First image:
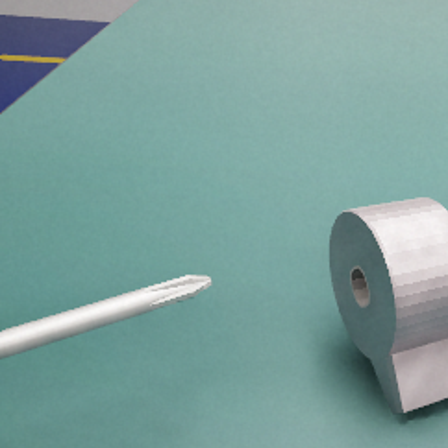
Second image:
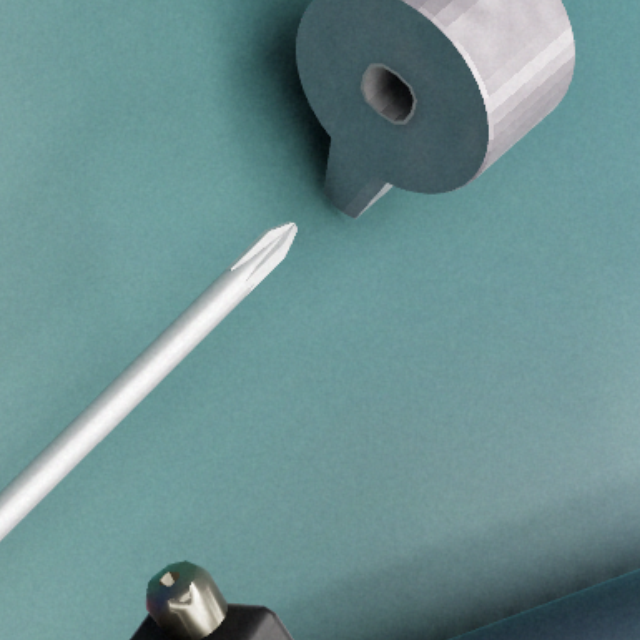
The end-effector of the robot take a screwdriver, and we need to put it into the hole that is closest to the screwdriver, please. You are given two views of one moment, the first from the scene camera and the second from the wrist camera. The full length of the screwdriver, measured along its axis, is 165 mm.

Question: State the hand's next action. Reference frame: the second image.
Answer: Swing the screwdriver's tail end 4 degrees up in the image and 6 degrees towards the camera, pivoting on its leading end. Shift the screwdriver 5.1 mm up in the image and 8.2 mm away from the camera. Then push it straight in.
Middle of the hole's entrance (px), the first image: (359, 287)
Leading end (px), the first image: (210, 280)
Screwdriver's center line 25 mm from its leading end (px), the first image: (56, 328)
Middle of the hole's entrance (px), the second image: (388, 94)
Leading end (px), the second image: (293, 225)
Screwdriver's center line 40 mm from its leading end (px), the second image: (77, 439)
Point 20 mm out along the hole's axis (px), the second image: (292, 174)
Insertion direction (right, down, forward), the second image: [0.73, -0.60, 0.33]
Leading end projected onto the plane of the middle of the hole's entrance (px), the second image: (443, 97)
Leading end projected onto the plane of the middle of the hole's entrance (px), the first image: (363, 250)
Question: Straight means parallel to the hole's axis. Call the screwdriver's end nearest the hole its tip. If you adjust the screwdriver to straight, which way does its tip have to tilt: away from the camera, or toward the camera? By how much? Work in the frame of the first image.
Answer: Toward the camera, 3 degrees
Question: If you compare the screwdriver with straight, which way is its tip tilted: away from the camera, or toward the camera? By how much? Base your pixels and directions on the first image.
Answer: Away from the camera, 3 degrees
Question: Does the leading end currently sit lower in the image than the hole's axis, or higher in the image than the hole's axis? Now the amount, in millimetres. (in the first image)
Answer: Higher, 7.4 mm
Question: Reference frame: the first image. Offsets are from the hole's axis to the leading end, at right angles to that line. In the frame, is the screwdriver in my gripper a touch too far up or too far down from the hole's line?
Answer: up
